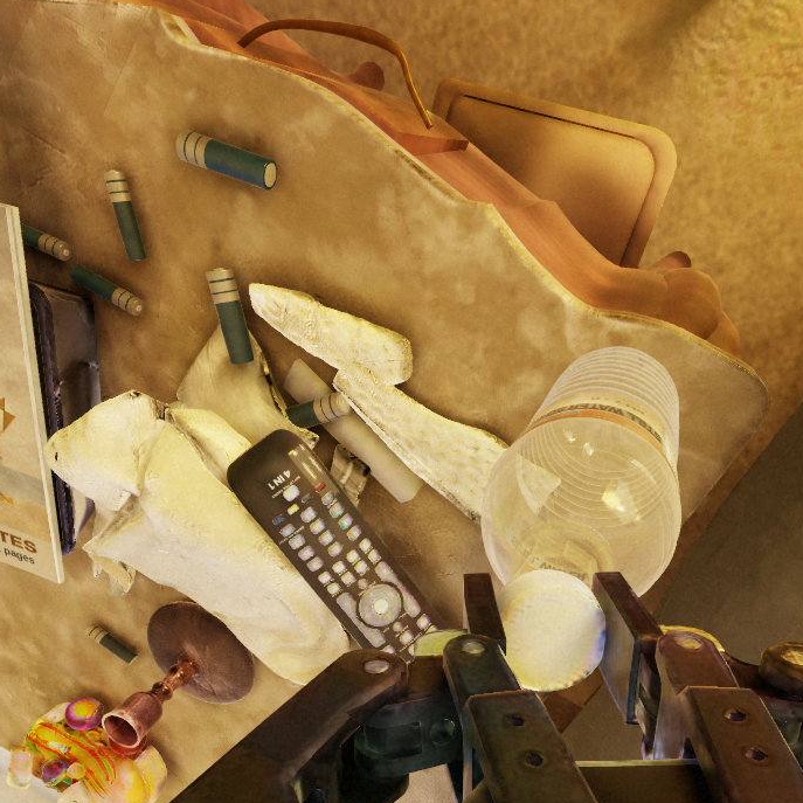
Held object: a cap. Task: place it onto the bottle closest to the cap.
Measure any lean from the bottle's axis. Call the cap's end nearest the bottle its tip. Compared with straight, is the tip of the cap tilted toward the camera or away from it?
The tip is tilted 13.0° away from the camera.
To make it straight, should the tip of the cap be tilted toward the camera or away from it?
The tip should be tilted 13.0° toward the camera.
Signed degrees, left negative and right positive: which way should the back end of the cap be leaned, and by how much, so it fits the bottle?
-17.2°
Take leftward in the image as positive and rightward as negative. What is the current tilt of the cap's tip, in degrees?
17.2°
